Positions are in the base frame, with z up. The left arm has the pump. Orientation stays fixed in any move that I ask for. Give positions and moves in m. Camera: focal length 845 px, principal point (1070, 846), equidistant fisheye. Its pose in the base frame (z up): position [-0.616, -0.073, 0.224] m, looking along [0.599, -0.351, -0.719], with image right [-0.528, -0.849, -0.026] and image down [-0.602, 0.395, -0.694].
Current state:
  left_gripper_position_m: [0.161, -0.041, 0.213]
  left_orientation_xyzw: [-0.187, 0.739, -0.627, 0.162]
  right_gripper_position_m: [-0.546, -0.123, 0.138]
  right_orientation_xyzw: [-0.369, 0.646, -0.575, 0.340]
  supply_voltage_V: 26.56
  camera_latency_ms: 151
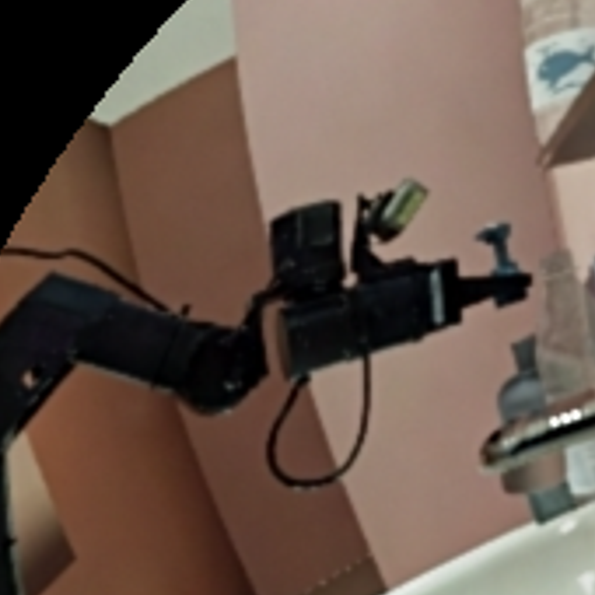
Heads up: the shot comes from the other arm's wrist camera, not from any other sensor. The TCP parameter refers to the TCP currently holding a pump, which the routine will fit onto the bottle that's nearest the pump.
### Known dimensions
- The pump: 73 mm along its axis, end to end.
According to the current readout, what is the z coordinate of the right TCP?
0.138 m

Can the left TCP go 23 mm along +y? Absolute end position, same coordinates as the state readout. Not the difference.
[0.161, -0.018, 0.213]
